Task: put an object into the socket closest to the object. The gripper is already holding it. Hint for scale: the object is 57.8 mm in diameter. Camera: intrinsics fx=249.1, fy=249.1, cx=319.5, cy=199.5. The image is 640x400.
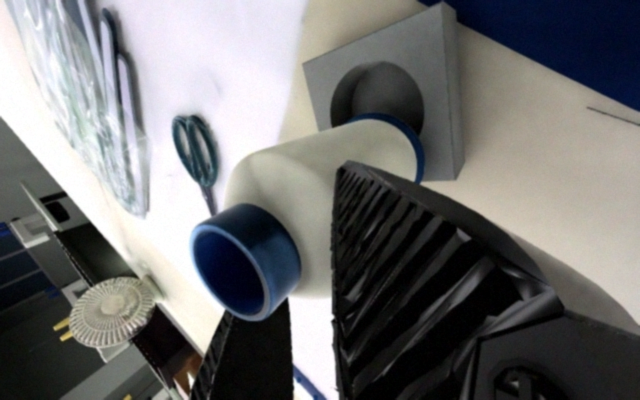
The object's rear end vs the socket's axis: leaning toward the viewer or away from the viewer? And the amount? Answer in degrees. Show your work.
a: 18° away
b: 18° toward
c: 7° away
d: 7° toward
If it were straight, the object would be seen about 30° from end-on
It's seen about 23° from end-on
Its rear end leans 30 - 23 = 7° toward the viewer, so its leading end points away from the viewer
Final answer: d
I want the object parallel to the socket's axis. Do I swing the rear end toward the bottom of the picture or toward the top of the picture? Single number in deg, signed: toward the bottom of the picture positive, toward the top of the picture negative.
0
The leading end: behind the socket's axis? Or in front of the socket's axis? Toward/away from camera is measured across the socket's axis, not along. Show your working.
Leading end at (373, 163), socket at (372, 117)
Gap along the axis ≈ 8.8 mm
Pushed straight in, it lands at (379, 158)
Its miss has a component of 13.0 px away from the viewer
Scale that way ≈ 1.54 px/mm
Offset = 13.0 / 1.54 = 8.4 mm
Final answer: behind
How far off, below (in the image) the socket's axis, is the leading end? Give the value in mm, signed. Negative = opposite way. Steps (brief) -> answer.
Leading end at (373, 163), socket at (372, 117)
Gap along the axis ≈ 8.8 mm
Pushed straight in, it lands at (379, 158)
Its miss has a component of 39.6 px toward the bottom of the picture
Scale that way ≈ 1.65 px/mm
Offset = 39.6 / 1.65 = 24.0 mm
Final answer: 24.0
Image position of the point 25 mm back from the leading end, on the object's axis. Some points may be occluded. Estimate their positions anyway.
(358, 175)
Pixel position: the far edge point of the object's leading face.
(337, 181)
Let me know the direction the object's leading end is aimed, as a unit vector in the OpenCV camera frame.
[0.49, -0.37, 0.79]
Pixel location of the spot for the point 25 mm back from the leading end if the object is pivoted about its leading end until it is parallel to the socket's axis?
(354, 177)
